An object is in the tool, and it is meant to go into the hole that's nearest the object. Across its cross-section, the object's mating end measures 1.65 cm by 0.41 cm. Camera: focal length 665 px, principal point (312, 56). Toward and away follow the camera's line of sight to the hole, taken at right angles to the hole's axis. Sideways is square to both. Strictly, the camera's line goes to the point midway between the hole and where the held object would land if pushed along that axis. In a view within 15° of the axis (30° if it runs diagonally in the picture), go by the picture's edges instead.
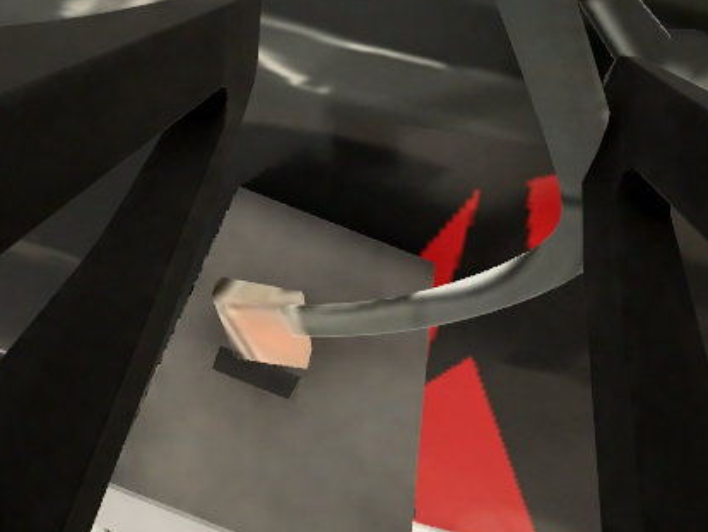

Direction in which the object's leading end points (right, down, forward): [-0.06, 0.82, 0.57]
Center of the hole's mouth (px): (256, 373)
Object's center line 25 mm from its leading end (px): (269, 274)
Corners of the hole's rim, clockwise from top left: (220, 345), (301, 377), (294, 402), (211, 369)
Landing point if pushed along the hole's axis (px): (257, 375)
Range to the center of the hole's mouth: 14.9 cm
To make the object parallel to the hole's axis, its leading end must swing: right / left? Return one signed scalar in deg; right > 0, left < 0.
-13.4
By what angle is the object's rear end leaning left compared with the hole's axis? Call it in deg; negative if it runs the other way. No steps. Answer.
13.4
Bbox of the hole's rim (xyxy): [211, 345, 301, 402]
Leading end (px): (267, 355)
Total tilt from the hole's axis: 13.8°
